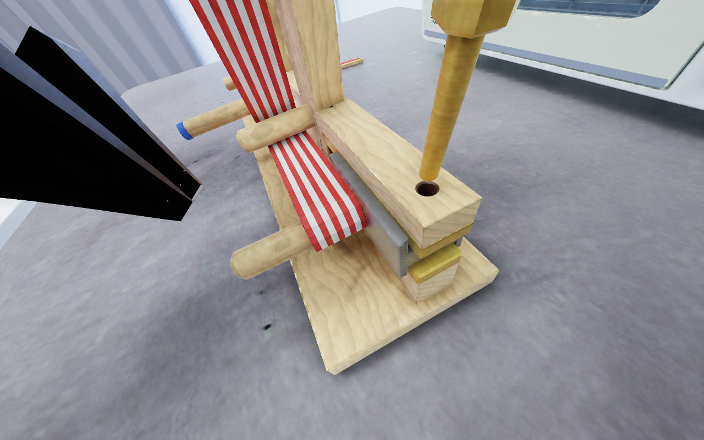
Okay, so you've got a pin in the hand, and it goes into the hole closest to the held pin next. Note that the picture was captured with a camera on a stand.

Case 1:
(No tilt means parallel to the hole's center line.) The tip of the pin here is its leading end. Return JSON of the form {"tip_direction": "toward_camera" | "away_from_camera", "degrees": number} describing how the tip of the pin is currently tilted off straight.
{"tip_direction": "away_from_camera", "degrees": 14}
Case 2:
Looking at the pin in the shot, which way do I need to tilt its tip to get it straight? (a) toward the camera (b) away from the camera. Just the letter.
a
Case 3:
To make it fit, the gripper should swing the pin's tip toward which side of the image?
Right
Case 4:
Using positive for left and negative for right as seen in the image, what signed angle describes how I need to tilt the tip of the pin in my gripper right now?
-6°
